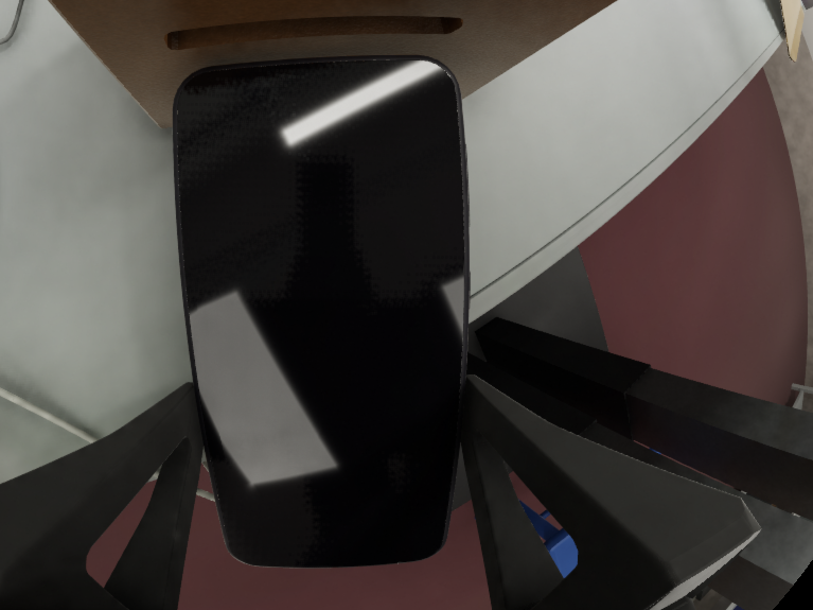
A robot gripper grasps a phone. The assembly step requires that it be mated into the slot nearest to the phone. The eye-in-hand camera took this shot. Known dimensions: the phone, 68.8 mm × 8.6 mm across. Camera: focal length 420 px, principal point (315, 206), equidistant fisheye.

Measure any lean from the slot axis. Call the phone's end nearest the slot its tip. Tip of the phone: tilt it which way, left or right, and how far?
5° to the left

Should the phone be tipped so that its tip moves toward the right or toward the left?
Its tip should move toward the left.

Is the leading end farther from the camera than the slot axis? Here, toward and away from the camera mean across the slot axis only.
Yes

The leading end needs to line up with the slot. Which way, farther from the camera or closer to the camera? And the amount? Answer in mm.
Closer, 7.1 mm

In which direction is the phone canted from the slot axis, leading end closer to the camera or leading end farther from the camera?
Closer

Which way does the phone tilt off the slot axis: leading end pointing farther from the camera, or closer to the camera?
Closer

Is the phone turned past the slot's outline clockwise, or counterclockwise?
counterclockwise

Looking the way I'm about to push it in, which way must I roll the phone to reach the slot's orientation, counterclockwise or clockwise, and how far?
Clockwise, 10°.

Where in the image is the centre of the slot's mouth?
(322, 27)

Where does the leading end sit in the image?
(314, 59)

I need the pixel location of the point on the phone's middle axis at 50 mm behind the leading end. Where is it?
(324, 273)

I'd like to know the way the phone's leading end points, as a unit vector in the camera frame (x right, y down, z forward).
[-0.04, -1.00, -0.03]

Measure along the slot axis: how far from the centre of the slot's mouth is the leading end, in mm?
4.8 mm

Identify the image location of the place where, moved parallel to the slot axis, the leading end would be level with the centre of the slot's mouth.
(312, 41)

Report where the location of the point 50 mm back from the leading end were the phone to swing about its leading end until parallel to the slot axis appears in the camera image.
(344, 274)

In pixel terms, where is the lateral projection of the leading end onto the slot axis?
(325, 45)
